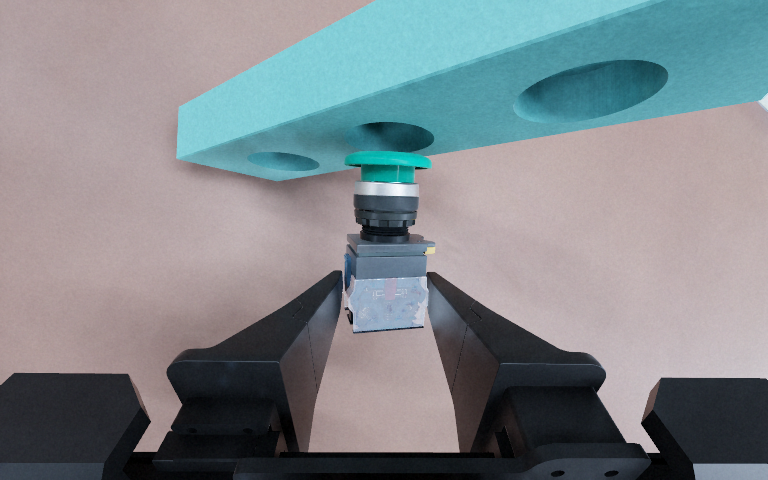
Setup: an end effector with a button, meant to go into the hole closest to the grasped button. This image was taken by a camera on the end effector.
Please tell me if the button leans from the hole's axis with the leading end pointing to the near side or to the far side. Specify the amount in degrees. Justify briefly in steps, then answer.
If it were straight, the button would be seen about 73° from end-on
It's seen about 85° from end-on
Its rear end leans 85 - 73 = 12° to the far side, so its leading end points to the near side
Final answer: 12° to the near side
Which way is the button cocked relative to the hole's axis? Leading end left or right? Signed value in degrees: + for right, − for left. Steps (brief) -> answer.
Leading end at x=388, y=152
50 mm back along its center line: x=383, y=261
If it were straight, that would be at x=385, y=265
The difference has a component of 1.7 px left
At about 2.19 px/mm, that's 1.7 / 2.19 = 0.8 mm
Its rear end leans asin(0.8 / 50) = 1° that way, so its leading end points right
Final answer: 1
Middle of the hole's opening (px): x=388, y=139
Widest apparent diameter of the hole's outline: 91 px
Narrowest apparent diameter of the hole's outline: 31 px
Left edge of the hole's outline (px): x=344, y=138
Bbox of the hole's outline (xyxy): [343, 121, 434, 153]
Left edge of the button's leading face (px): x=351, y=151
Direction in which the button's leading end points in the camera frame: [0.04, -0.98, -0.17]
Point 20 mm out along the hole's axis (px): x=387, y=183
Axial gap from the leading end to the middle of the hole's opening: 6.3 mm
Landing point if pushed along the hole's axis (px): x=388, y=138
